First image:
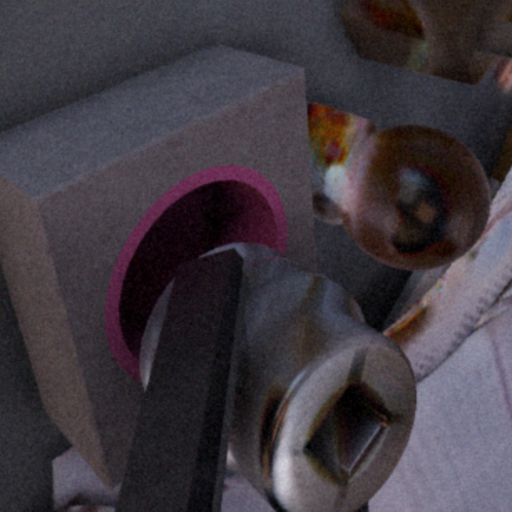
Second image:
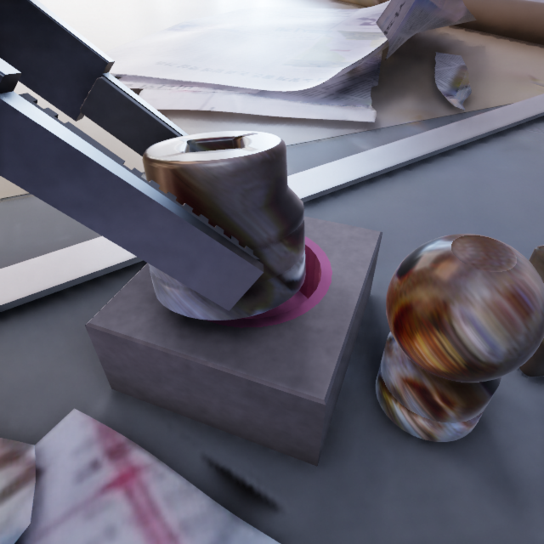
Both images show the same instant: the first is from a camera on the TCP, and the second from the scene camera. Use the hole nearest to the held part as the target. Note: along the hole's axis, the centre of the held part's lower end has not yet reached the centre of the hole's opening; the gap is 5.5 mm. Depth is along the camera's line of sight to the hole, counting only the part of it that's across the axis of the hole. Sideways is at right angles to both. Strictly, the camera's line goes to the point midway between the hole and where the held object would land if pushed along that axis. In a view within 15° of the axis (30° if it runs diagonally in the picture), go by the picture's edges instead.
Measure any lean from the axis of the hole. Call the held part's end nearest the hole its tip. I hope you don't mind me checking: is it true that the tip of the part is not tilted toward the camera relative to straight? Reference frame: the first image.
Yes

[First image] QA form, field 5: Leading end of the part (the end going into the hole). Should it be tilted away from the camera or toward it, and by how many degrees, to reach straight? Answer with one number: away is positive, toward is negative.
-11°

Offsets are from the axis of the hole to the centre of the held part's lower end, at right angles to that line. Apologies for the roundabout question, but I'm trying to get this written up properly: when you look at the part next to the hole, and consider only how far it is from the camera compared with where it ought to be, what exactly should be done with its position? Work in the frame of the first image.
Move it closer to the camera

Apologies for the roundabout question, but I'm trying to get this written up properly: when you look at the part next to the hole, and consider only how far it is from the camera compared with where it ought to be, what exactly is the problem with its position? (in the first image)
It's too far from the camera
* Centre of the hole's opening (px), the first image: (205, 277)
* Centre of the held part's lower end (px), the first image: (225, 335)
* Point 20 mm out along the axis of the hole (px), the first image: (271, 321)
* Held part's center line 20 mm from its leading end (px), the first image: (282, 381)
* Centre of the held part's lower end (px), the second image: (231, 278)
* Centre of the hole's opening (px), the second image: (251, 268)
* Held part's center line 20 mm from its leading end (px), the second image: (223, 213)
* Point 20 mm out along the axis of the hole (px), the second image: (248, 214)
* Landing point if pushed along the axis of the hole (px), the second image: (232, 292)
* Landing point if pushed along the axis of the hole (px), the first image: (209, 323)

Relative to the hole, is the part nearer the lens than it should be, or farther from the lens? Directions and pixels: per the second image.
Nearer
